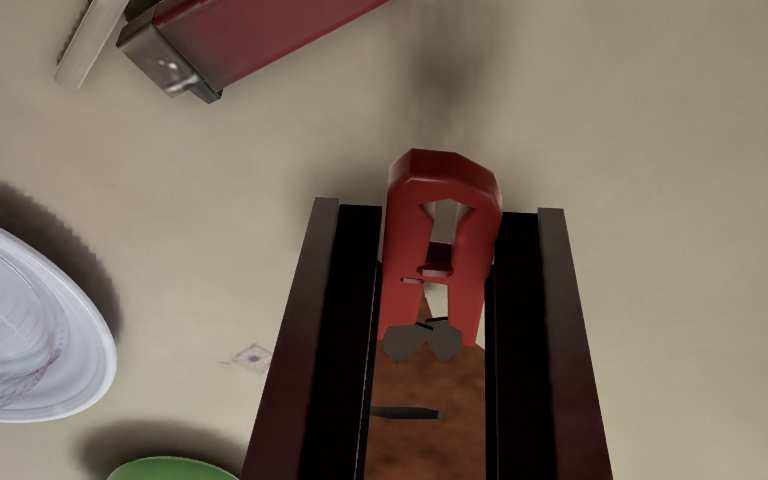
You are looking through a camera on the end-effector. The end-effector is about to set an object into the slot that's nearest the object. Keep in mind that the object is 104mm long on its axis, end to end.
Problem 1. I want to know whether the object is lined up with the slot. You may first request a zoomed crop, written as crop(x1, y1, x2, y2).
crop(220, 90, 610, 480)
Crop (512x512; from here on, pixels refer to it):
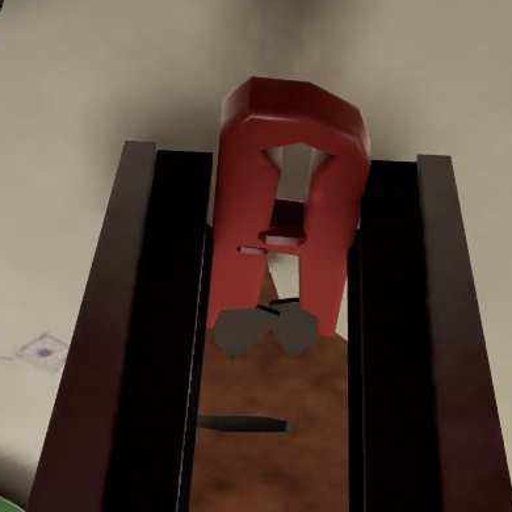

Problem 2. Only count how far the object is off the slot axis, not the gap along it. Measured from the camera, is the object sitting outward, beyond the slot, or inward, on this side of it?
Outward

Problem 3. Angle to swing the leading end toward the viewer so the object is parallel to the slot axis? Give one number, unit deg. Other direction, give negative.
19

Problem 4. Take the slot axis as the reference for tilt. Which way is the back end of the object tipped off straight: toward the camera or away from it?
The back end is tipped toward the camera.
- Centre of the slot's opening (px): (241, 424)
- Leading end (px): (261, 358)
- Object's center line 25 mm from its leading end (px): (267, 321)
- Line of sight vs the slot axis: 31°
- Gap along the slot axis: 17.6 mm
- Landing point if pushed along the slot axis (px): (253, 404)
